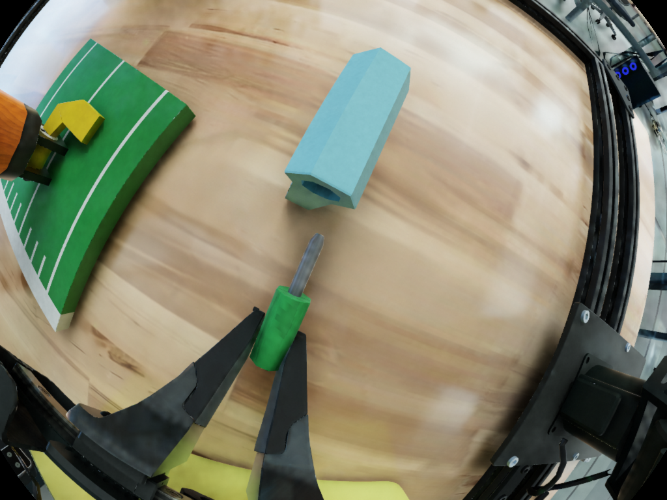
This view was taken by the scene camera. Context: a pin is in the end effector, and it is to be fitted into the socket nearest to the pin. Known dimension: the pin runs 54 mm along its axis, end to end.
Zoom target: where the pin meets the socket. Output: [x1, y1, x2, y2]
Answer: [150, 90, 430, 370]
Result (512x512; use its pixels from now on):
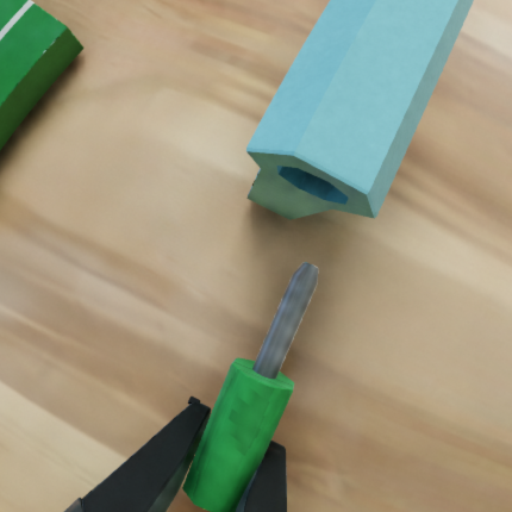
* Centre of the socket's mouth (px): (312, 185)
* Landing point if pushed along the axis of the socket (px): (338, 207)
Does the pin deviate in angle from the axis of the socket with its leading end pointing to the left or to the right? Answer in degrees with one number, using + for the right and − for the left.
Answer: -1
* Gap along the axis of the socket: 12.4 mm
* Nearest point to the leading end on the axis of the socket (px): (282, 247)
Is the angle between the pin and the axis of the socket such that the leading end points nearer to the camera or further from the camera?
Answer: Nearer
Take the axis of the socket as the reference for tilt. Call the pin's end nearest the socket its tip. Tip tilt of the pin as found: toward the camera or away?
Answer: As found, the tip is tilted 7° toward the camera.
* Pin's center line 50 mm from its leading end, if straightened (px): (209, 492)
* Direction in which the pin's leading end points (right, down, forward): [0.41, -0.91, -0.06]
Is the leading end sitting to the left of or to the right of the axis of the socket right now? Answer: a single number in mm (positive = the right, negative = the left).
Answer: +6.1
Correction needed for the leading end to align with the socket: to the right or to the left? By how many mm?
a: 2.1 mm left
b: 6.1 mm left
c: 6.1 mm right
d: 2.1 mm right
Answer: b
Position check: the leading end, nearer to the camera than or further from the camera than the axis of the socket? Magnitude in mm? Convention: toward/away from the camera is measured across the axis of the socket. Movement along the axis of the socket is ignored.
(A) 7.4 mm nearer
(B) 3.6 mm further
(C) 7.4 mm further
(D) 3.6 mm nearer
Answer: C
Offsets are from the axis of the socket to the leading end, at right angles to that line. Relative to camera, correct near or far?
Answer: Near
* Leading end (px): (311, 264)
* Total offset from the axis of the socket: 9.6 mm
